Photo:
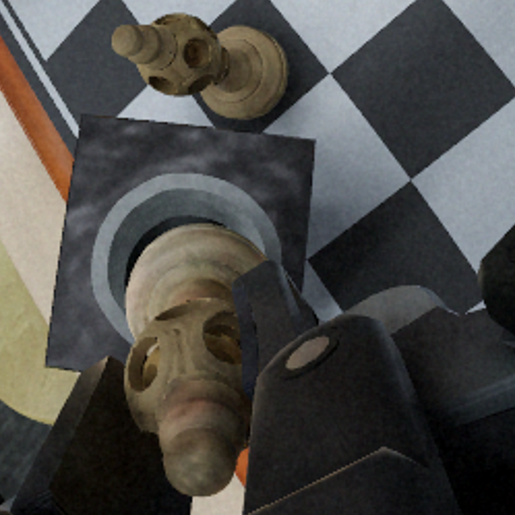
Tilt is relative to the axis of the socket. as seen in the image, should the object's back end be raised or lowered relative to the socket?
it should be raised.
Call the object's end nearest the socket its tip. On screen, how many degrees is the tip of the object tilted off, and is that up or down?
20.7°, up
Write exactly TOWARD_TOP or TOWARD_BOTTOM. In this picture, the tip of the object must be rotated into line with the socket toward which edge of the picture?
TOWARD_BOTTOM
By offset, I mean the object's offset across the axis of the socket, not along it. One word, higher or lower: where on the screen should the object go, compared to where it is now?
higher
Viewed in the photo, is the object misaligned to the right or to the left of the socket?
Right
